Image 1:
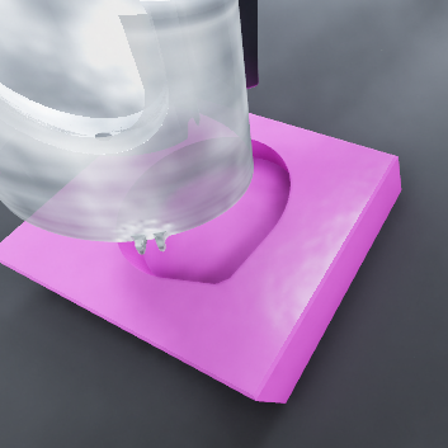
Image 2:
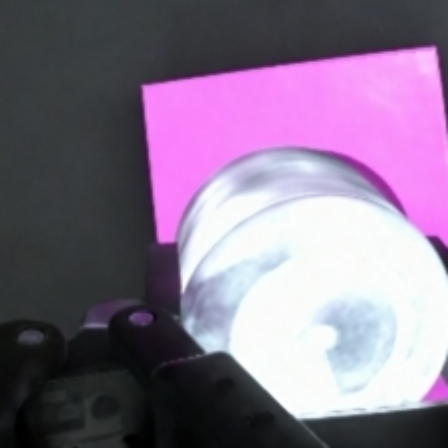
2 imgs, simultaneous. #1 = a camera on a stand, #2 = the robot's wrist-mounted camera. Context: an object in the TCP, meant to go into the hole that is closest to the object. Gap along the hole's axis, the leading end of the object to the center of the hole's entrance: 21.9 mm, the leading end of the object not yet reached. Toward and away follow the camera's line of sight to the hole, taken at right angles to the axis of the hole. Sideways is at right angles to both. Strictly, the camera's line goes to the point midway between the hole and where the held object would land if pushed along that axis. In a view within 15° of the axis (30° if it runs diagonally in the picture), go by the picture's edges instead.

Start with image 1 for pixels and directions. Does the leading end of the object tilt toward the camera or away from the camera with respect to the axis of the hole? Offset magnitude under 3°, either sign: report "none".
Away
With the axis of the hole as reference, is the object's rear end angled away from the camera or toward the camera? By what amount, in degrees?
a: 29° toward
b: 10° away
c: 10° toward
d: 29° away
c
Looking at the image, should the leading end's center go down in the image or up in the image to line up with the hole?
Up
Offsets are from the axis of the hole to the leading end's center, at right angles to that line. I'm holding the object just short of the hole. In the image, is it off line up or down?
down
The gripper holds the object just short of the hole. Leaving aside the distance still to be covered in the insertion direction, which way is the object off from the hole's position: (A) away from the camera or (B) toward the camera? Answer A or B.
A
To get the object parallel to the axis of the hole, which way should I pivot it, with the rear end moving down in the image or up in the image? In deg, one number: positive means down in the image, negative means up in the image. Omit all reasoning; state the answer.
20
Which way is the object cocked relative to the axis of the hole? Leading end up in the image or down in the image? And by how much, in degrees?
Down, 20°
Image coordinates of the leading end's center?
[142, 166]
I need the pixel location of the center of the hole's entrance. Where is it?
[205, 203]
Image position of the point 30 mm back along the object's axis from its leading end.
[94, 56]
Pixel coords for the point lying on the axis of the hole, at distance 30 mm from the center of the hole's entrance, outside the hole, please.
[136, 136]
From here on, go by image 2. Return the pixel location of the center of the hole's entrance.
[304, 260]
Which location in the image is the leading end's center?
[277, 261]
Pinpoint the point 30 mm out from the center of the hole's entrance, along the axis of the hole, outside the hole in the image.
[289, 274]
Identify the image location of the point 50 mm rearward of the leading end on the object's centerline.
[313, 347]
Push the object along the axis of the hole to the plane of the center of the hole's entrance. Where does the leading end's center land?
[290, 252]
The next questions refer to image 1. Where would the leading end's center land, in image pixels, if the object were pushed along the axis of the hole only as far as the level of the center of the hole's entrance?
[192, 210]
